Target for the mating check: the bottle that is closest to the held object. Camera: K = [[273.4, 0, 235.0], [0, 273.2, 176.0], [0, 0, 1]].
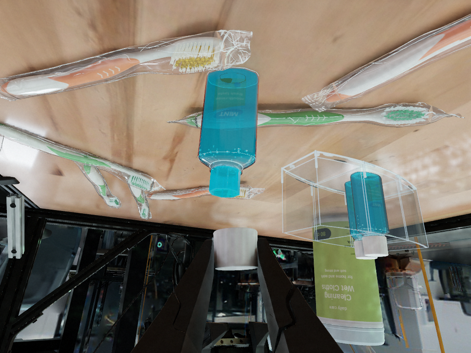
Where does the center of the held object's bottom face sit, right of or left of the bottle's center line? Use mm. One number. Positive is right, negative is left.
7.5
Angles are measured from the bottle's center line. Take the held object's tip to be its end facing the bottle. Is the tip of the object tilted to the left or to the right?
The tip is tilted to the left.
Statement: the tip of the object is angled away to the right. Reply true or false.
false
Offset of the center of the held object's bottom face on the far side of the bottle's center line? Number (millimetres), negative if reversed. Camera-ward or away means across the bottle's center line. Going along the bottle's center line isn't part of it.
-7.5
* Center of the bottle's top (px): (224, 193)
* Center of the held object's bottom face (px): (235, 232)
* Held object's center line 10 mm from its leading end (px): (235, 251)
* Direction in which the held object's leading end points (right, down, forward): [-0.04, -0.92, 0.39]
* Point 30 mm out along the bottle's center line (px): (220, 245)
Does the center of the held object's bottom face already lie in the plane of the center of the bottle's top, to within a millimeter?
No
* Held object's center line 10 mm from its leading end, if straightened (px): (234, 251)
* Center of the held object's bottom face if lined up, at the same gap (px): (221, 233)
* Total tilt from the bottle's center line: 5°
